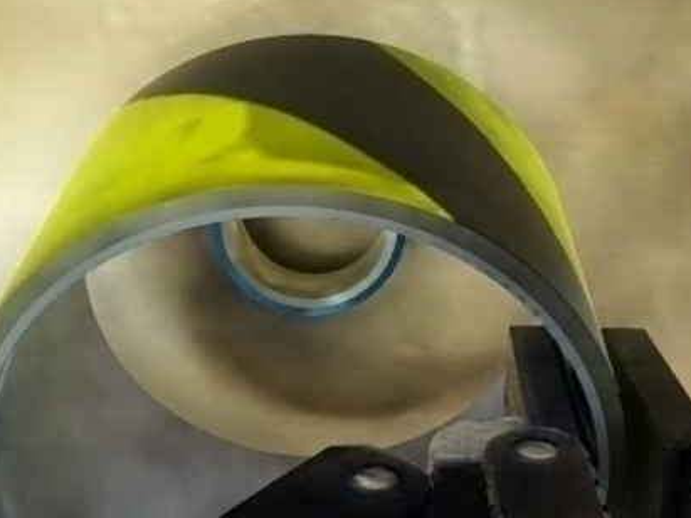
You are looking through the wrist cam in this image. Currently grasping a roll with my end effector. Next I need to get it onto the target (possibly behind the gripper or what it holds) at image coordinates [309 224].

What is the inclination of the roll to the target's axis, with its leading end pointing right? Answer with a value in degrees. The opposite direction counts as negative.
-2
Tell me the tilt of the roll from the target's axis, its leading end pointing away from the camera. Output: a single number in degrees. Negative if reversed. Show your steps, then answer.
If it were straight, the roll would be seen about 21° from end-on
It's seen about 31° from end-on
Its rear end leans 31 - 21 = 10° away from the camera, so its leading end points toward the camera
Answer: -10
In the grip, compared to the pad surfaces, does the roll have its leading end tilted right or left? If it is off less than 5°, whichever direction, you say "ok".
ok
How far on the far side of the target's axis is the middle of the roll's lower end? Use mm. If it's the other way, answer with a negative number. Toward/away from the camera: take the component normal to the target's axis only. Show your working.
Leading end at [316, 272], target at [309, 224]
Gap along the axis ≈ 8.0 mm
Pushed straight on, it lands at [318, 256]
Its miss has a component of 30.0 px away from the camera
Scale that way ≈ 5.37 px/mm
Offset = 30.0 / 5.37 = 5.6 mm
Answer: 5.6
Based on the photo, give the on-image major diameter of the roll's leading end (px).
509 px
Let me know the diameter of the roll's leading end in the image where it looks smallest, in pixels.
439 px
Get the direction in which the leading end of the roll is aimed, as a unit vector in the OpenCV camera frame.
[-0.03, -0.39, 0.92]
